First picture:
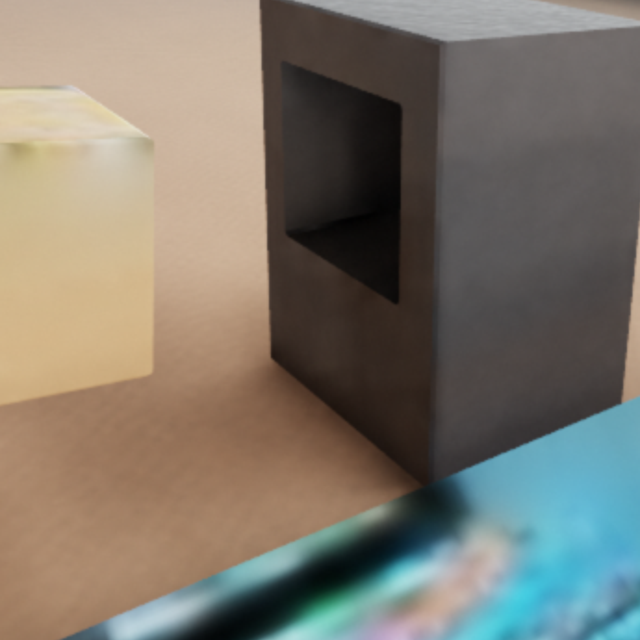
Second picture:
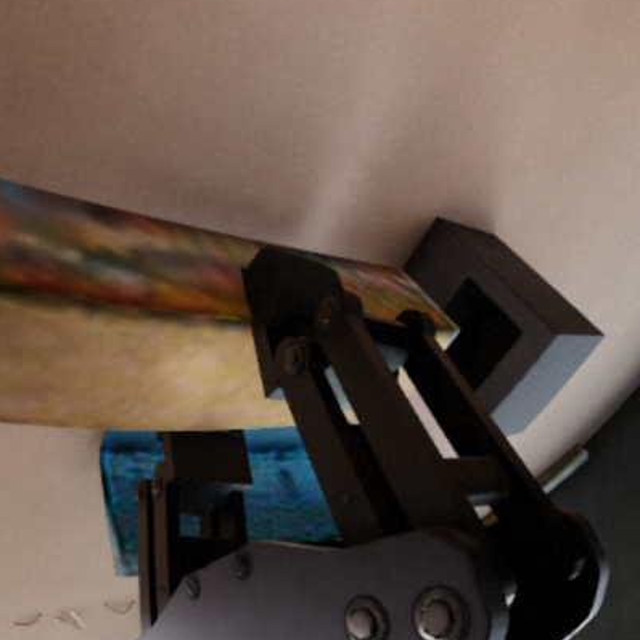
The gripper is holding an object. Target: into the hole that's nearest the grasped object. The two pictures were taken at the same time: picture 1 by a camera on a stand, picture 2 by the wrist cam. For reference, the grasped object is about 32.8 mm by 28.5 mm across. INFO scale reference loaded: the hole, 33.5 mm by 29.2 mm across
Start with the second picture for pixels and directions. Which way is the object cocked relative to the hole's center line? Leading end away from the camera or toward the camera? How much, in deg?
Away, 5°

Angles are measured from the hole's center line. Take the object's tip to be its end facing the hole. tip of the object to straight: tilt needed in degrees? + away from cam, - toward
-5°

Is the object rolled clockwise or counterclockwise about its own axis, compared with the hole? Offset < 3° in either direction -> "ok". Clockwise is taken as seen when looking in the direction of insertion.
ok

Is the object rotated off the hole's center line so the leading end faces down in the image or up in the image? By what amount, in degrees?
Up, 1°
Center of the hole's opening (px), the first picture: (336, 177)
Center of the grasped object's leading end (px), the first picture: (114, 220)
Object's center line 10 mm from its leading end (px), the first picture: (26, 228)
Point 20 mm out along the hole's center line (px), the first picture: (206, 200)
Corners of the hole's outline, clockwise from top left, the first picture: (280, 59), (402, 104), (398, 306), (285, 234)
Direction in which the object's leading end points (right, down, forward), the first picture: [0.76, -0.08, 0.64]
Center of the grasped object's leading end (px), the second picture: (396, 341)
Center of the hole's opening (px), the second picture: (465, 342)
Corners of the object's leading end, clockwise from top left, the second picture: (399, 267), (461, 330), (392, 415), (341, 349)
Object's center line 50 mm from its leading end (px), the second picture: (256, 334)
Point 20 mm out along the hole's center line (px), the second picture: (426, 340)
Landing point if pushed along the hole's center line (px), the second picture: (462, 344)
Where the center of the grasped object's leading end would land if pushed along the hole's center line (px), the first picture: (340, 179)

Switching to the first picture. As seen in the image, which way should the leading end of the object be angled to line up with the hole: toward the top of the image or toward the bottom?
top

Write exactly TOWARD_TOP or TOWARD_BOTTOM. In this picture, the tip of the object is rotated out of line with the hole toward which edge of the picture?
TOWARD_BOTTOM
